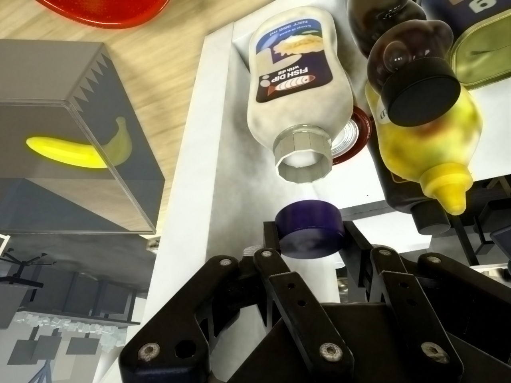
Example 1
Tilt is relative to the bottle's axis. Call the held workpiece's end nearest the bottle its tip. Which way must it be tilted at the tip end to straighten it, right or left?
right

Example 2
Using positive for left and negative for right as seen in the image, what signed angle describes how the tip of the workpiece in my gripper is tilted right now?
2°

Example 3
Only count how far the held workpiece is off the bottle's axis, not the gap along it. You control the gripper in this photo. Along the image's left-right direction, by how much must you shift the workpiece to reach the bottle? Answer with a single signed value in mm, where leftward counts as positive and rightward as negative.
-1.6 mm

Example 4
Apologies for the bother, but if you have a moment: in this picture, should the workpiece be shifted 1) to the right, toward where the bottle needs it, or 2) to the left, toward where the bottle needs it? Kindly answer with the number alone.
1

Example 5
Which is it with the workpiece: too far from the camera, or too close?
Too far from the camera, 11.6 mm.

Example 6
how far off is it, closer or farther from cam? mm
farther, 11.6 mm

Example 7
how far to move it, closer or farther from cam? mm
closer, 11.6 mm

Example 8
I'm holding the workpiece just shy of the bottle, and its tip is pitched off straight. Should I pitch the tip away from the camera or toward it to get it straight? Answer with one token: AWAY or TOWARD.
TOWARD

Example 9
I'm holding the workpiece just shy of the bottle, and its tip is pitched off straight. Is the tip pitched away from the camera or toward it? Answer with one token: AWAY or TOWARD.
AWAY

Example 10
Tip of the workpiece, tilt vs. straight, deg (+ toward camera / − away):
-5°
